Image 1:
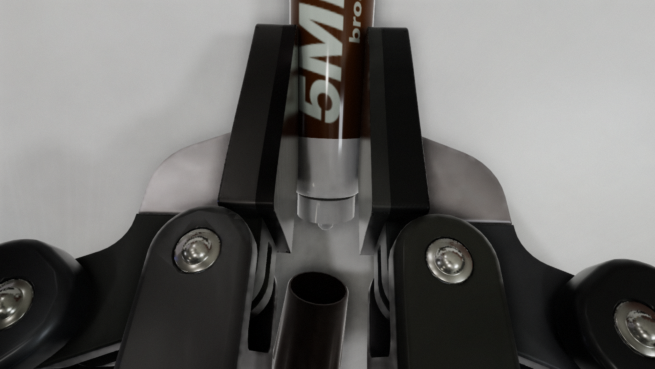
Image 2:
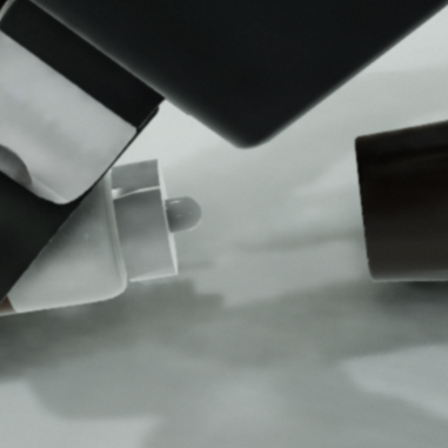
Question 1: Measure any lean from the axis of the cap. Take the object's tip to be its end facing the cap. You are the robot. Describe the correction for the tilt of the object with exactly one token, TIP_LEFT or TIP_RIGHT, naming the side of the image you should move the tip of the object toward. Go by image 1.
TIP_LEFT
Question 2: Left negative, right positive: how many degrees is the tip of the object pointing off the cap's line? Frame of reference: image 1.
7°
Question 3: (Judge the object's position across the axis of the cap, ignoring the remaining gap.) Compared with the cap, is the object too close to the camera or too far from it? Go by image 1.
Too close
